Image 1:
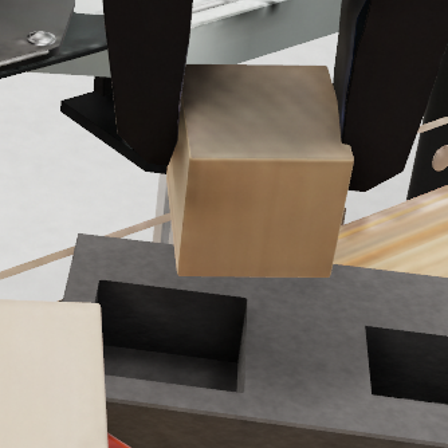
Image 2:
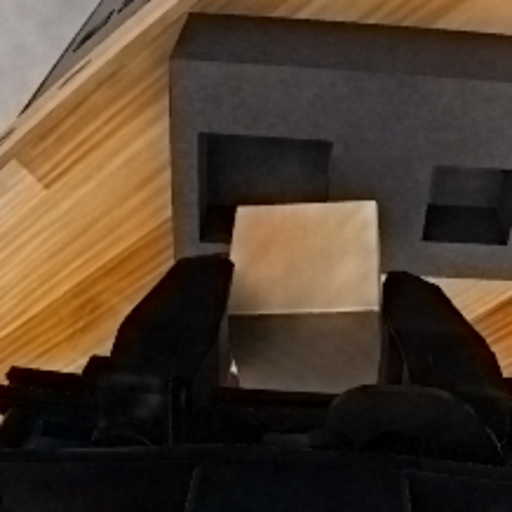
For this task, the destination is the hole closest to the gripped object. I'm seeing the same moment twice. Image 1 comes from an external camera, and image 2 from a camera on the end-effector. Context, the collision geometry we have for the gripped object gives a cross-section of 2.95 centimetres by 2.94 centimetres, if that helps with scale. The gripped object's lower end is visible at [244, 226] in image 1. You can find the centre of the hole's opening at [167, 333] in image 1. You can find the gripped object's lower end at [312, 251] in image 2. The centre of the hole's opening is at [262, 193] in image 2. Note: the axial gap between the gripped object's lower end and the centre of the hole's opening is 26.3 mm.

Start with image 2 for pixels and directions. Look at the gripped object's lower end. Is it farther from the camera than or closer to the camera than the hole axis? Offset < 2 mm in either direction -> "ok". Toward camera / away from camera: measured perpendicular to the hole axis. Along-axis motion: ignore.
Closer
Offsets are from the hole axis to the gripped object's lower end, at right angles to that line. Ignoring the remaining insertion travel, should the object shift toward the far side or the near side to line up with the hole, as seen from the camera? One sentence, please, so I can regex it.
It should shift toward the far side.
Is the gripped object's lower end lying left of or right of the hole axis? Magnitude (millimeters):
Right, 12.7 mm
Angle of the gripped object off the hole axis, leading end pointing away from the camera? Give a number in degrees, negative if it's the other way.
-10
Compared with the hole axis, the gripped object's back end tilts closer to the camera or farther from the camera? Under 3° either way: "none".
Farther
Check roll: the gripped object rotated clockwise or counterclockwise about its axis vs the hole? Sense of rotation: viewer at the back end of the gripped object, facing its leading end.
Counterclockwise
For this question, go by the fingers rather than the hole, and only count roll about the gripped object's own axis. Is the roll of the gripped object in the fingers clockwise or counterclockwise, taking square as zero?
Counterclockwise
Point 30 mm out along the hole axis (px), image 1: [181, 211]
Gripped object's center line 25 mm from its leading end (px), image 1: [259, 128]
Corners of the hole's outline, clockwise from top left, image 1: [99, 279], [247, 297], [244, 393], [81, 371]
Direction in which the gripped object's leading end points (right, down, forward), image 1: [0.00, 0.78, 0.63]
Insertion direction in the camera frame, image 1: [-0.04, 0.87, 0.49]
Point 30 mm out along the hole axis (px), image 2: [253, 268]
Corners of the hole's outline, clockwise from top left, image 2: [197, 131], [332, 140], [323, 250], [198, 242]
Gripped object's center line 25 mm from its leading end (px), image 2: [308, 341]
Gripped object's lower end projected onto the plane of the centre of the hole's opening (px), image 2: [315, 186]
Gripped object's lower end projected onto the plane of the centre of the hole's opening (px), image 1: [229, 332]
